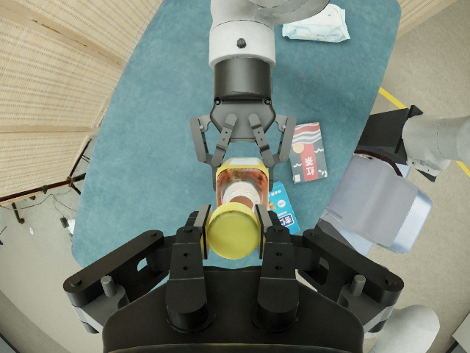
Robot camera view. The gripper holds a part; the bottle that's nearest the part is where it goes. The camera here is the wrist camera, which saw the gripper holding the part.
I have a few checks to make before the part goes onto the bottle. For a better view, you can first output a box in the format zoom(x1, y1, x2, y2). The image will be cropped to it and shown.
zoom(170, 160, 270, 260)
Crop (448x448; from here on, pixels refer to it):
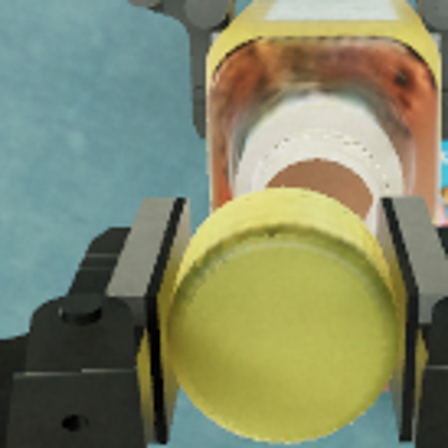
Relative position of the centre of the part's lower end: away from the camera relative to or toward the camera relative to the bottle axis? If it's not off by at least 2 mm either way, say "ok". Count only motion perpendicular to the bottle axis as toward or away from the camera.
ok
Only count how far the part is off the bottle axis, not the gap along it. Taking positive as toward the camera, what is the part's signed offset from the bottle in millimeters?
-0.9 mm
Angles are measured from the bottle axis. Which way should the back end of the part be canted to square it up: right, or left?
It should be canted left.
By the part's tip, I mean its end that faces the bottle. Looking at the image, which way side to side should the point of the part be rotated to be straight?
Right
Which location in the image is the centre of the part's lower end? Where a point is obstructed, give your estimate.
(283, 287)
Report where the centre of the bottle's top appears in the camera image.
(316, 216)
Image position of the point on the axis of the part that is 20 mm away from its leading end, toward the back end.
(283, 340)
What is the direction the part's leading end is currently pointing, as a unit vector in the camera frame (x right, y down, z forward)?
[0.00, -0.14, 0.99]
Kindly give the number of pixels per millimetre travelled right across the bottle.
5.5
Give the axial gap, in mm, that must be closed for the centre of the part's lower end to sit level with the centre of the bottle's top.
35.2 mm
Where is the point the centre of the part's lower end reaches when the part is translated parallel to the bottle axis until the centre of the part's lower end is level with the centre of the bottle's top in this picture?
(295, 218)
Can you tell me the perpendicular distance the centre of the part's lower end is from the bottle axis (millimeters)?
3.8 mm
